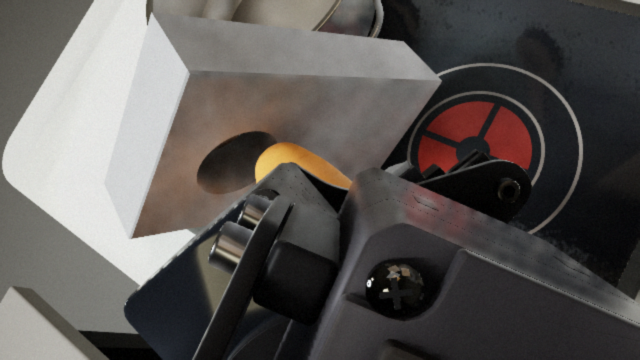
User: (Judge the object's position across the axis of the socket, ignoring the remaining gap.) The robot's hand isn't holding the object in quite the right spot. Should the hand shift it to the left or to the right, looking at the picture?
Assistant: It should shift it to the left.

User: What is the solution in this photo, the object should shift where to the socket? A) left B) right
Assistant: A

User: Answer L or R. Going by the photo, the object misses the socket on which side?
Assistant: R

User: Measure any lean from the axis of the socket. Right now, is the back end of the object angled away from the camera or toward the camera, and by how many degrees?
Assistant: Away from the camera, 18 degrees

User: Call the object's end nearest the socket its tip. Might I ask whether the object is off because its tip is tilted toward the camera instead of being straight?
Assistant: Yes

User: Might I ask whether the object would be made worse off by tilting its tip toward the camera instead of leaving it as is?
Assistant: Yes

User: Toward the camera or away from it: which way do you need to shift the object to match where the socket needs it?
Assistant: Away

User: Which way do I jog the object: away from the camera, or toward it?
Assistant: away

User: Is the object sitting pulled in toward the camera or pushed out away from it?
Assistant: Pulled in toward the camera, 2.3 mm.

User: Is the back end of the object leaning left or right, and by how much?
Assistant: Right, 4°

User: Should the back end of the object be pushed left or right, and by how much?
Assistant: Left, 4°

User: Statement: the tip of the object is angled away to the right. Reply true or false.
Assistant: false
